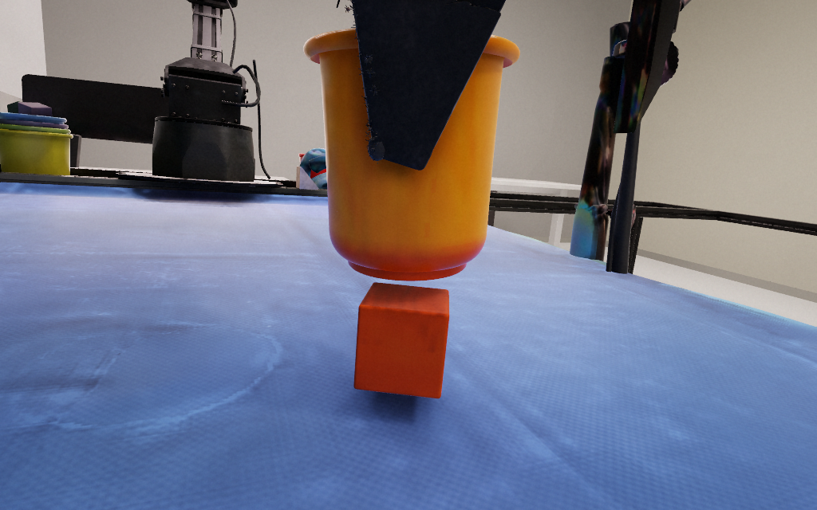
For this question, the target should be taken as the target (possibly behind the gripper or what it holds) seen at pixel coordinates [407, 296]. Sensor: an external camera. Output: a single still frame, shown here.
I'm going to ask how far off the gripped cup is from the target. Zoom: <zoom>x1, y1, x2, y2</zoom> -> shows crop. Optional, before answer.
<zoom>280, 130, 540, 390</zoom>
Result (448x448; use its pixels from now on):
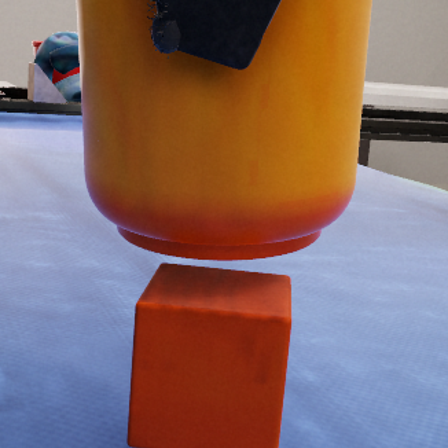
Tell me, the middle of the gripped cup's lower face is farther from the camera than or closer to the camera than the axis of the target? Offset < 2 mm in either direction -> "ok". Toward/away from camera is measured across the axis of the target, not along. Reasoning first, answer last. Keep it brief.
Bottom at (219, 227), target at (219, 286)
Gap along the axis ≈ 7.1 mm
Pushed straight on, it lands at (216, 263)
Its miss has a component of 22.5 px farther from the camera
Scale that way ≈ 1.55 px/mm
Offset = 22.5 / 1.55 = 14.5 mm
Answer: Farther
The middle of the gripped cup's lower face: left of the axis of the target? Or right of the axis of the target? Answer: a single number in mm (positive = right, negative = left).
-1.0
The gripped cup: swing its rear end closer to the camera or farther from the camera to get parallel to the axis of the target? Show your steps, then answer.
If it were straight, the gripped cup would be seen about 77° from end-on
It's seen about 73° from end-on
Its rear end leans 77 - 73 = 4° closer to the camera, so its bottom points farther from the camera
Answer: Farther
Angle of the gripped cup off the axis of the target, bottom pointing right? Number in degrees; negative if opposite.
+3
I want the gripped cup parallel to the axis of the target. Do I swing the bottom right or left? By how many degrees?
3° left
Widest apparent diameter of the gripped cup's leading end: 204 px
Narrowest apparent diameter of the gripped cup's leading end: 60 px
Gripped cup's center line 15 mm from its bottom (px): (220, 148)
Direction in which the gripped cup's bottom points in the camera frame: [-0.02, 0.96, 0.28]
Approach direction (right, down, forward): [-0.08, 0.98, 0.20]
